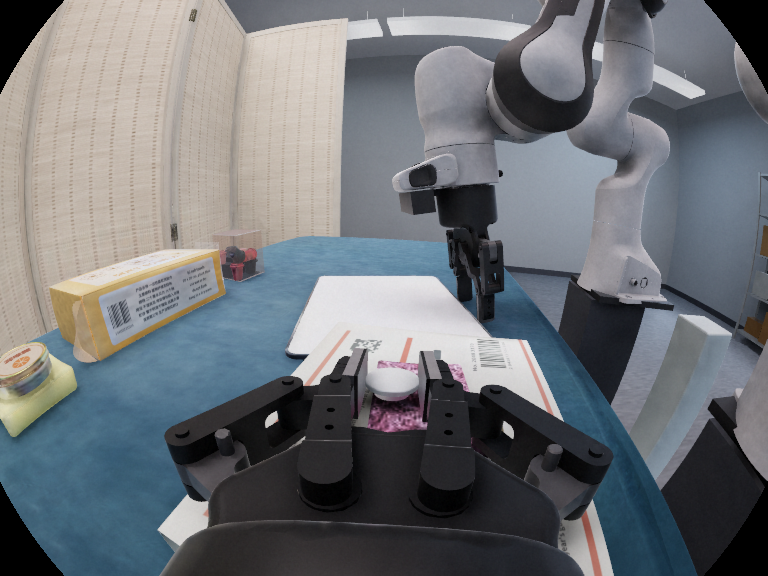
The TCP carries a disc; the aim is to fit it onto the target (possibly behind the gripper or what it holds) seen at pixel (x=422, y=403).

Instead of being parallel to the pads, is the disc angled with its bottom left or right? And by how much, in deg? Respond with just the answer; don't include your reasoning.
0.1° right

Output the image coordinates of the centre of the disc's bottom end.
(391, 392)

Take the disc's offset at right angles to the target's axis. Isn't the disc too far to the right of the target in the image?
No

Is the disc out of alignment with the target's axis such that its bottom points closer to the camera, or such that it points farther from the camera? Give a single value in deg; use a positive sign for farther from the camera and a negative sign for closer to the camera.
-8.0

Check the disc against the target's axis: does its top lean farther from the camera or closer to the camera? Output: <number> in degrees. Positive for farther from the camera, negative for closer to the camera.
+8.0

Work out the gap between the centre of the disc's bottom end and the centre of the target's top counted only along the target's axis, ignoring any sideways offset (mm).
3.4

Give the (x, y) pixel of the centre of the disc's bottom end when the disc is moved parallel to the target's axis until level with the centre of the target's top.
(391, 396)

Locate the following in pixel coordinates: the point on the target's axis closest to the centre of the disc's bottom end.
(423, 398)

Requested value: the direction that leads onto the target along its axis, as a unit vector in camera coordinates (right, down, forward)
[-0.03, 0.96, 0.29]

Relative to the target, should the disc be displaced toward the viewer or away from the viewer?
Toward the viewer

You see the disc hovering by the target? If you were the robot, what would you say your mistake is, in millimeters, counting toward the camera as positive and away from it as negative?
-3.7 mm

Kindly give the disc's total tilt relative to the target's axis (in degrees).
8.1
